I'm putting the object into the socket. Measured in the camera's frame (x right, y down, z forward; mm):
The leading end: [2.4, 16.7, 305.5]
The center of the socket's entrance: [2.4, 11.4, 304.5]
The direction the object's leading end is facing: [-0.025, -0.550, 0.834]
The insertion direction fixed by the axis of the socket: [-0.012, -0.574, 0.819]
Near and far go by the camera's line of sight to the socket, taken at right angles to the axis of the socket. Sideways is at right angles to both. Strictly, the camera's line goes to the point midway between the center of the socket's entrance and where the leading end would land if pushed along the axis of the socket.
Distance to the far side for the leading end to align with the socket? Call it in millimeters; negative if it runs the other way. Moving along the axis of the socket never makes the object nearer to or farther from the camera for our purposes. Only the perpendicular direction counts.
-4.9
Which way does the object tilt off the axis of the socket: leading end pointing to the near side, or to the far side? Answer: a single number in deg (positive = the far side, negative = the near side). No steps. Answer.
2
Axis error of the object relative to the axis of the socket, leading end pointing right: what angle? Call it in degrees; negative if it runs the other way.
-1
